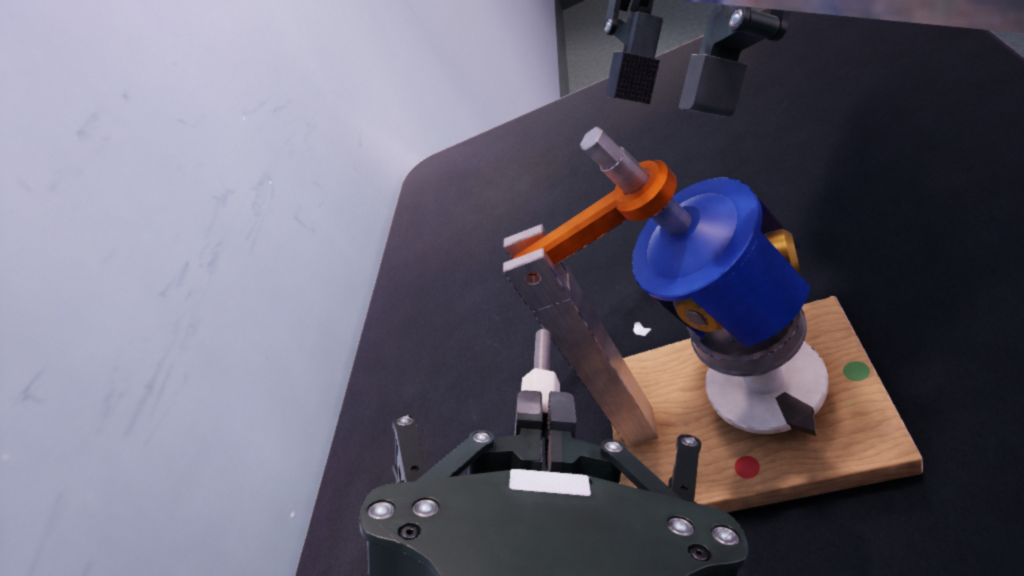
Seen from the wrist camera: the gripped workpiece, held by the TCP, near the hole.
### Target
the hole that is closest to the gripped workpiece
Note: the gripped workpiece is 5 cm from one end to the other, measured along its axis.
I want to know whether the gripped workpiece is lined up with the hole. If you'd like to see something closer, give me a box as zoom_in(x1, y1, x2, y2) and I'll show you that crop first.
zoom_in(450, 250, 620, 420)
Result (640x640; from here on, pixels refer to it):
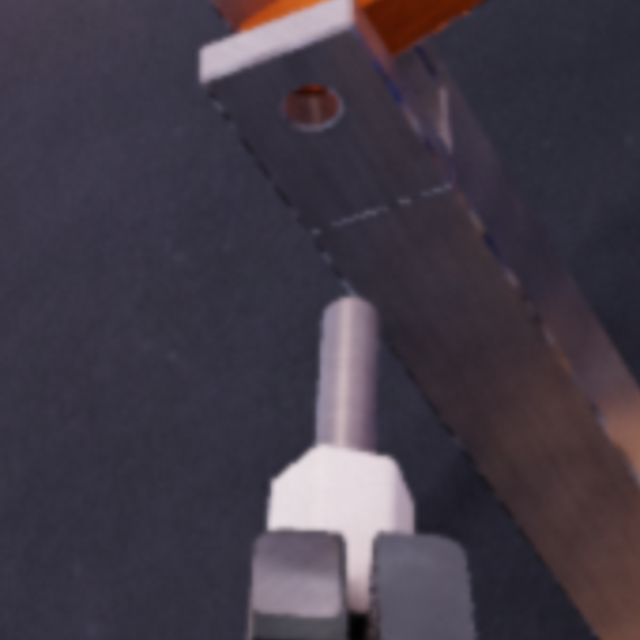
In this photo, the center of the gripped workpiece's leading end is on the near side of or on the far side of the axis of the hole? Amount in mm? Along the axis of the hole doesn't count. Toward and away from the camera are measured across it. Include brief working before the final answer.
Leading end at [351, 314], hole at [311, 107]
Gap along the axis ≈ 30.4 mm
Pushed straight in, it lands at [343, 118]
Its miss has a component of 12.1 px to the far side
Scale that way ≈ 6.04 px/mm
Offset = 12.1 / 6.04 = 2.0 mm
So: far side, 2.0 mm
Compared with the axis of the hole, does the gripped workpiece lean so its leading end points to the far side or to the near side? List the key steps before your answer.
If it were straight, the gripped workpiece would be seen about 50° from end-on
It's seen about 39° from end-on
Its back end leans 50 - 39 = 11° to the near side, so its leading end points to the far side
So: far side
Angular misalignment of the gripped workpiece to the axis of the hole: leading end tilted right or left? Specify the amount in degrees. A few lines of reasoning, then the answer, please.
Leading end at [351, 314]
30 mm back along its center line: [342, 506]
If it were straight, that would be at [360, 544]
The difference has a component of 17.2 px left
At about 10.14 px/mm, that's 17.2 / 10.14 = 1.7 mm
Its back end leans asin(1.7 / 30) = 3° that way, so its leading end points right
So: right, 3°
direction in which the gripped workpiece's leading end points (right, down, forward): [0.07, -0.56, 0.82]
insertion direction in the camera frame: [0.01, -0.71, 0.71]
